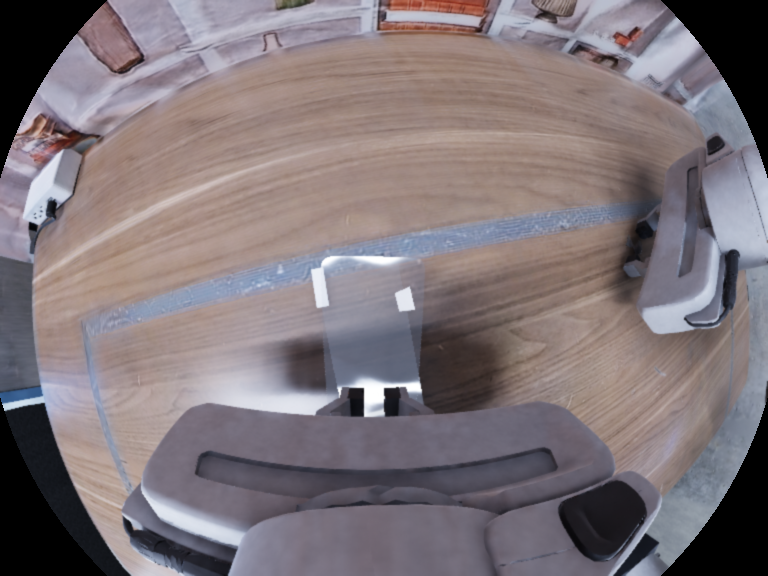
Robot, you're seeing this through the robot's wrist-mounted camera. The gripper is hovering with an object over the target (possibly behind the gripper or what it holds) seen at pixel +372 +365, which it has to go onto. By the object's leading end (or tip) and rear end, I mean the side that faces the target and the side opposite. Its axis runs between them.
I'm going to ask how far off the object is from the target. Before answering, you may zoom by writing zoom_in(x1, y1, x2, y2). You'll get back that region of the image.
zoom_in(190, 120, 580, 510)
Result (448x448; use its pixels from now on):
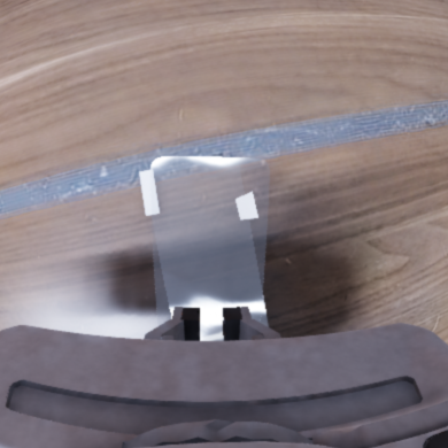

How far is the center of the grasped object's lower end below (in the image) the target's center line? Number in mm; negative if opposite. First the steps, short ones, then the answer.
Leading end at [209, 295], target at [209, 281]
Gap along the axis ≈ 22.2 mm
Pushed straight on, it lands at [209, 287]
Its miss has a component of 5.6 px toward the bottom of the picture
Scale that way ≈ 1.55 px/mm
Offset = 5.6 / 1.55 = 3.6 mm
So: +3.6

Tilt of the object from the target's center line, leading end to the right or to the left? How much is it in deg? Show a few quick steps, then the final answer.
Leading end at [209, 295]
30 mm back along its center line: [209, 325]
If it were straight, that would be at [208, 309]
The difference has a component of 0.3 px to the right
At about 2.14 px/mm, that's 0.3 / 2.14 = 0.1 mm
Its rear end leans asin(0.1 / 30) = 0° that way
So: 0°

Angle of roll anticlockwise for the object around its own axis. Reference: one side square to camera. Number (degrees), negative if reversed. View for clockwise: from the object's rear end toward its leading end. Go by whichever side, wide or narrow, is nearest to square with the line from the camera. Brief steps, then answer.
Across its leading end, its midline runs from [155, 293] to [262, 294]
Square to the camera, that would run from [155, 294] to [262, 294]
So it's rolled about 1° clockwise
So: -1

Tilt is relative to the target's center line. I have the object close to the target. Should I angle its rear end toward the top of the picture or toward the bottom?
Top

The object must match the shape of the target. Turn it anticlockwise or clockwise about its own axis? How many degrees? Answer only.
anticlockwise, 11°

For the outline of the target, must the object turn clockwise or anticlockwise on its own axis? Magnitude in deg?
anticlockwise, 11°
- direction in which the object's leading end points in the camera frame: [-0.04, -0.18, 0.98]
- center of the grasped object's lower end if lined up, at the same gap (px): [209, 288]
